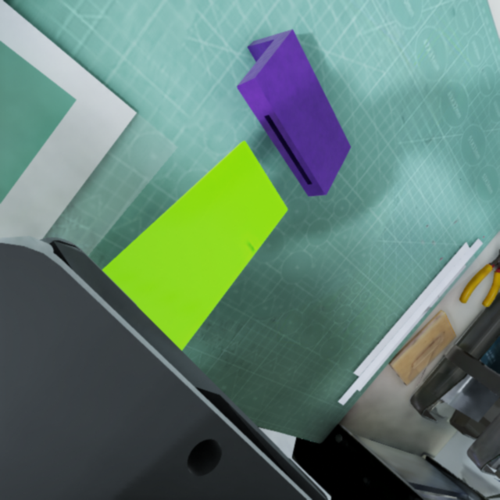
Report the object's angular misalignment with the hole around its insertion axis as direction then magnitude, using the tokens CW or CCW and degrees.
CCW 6
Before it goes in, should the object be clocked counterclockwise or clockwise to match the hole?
clockwise
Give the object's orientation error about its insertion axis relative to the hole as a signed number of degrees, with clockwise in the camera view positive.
-6°
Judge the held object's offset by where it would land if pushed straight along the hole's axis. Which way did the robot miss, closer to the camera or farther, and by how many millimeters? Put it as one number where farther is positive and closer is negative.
+15.8 mm
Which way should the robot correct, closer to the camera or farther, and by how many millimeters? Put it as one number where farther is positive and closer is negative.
-15.8 mm
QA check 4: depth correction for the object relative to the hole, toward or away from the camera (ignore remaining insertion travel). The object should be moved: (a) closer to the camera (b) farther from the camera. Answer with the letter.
a
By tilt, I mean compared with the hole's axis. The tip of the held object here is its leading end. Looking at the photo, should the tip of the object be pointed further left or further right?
It should be pointed further left.
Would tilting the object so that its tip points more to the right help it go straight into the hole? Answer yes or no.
no
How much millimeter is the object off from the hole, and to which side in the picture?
4.1 mm to the left
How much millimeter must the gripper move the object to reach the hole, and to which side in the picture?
4.1 mm to the right
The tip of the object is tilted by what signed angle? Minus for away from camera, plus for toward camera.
-10°
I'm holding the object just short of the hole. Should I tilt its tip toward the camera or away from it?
Toward the camera.
